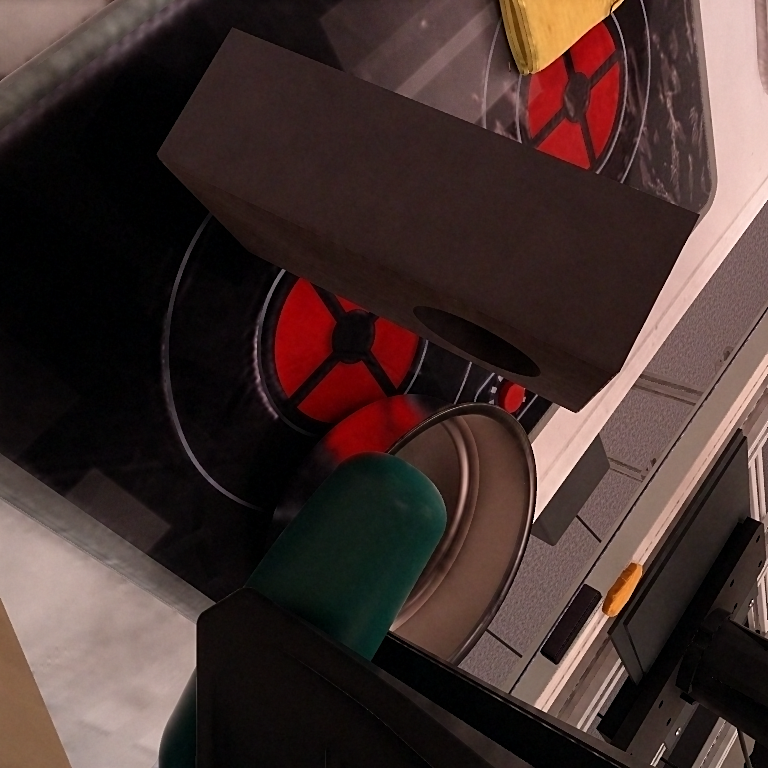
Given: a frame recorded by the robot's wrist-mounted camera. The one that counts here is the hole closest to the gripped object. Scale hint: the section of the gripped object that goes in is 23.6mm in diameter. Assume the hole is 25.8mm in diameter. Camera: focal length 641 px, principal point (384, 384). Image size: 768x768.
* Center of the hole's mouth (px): (475, 342)
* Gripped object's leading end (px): (410, 464)
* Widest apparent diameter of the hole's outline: 143 px
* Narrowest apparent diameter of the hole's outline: 29 px
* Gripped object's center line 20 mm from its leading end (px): (352, 560)
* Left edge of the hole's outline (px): (412, 309)
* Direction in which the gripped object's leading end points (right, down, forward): [0.52, -0.85, 0.08]
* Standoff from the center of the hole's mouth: 25.0 mm
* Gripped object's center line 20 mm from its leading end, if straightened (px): (357, 563)
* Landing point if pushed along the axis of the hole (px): (474, 344)
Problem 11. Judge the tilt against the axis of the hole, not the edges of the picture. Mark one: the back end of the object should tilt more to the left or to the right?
right
